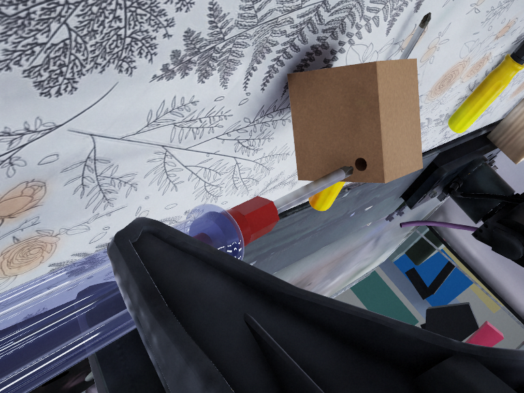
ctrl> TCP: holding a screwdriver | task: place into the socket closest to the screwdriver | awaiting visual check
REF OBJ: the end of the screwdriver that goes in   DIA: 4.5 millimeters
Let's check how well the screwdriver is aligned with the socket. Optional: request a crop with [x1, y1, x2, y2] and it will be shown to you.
[290, 140, 390, 240]
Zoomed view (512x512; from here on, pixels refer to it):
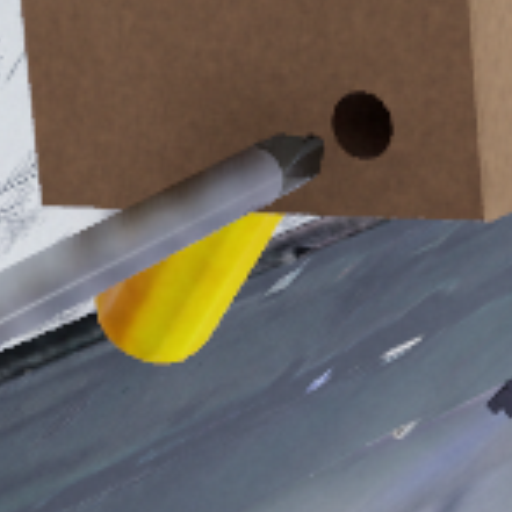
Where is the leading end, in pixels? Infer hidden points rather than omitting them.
[318, 144]
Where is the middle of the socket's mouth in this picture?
[362, 125]
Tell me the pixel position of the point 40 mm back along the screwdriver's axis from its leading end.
[35, 289]
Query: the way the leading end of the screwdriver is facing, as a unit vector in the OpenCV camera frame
[0.61, -0.29, 0.74]
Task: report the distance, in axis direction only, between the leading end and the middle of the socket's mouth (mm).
9.5 mm
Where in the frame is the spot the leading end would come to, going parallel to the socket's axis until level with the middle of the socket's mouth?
[381, 122]
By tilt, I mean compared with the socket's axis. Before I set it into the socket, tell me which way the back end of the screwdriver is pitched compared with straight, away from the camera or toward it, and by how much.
Toward the camera by 2°
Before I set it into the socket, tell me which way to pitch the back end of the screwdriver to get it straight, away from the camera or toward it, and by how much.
Away from the camera by 2°
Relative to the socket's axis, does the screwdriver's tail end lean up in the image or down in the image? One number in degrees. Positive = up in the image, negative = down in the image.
-5
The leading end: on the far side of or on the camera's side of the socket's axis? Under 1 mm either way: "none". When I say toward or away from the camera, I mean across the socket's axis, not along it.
Camera's side
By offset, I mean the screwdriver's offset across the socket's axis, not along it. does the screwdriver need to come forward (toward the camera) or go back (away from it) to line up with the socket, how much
back, 1.9 mm
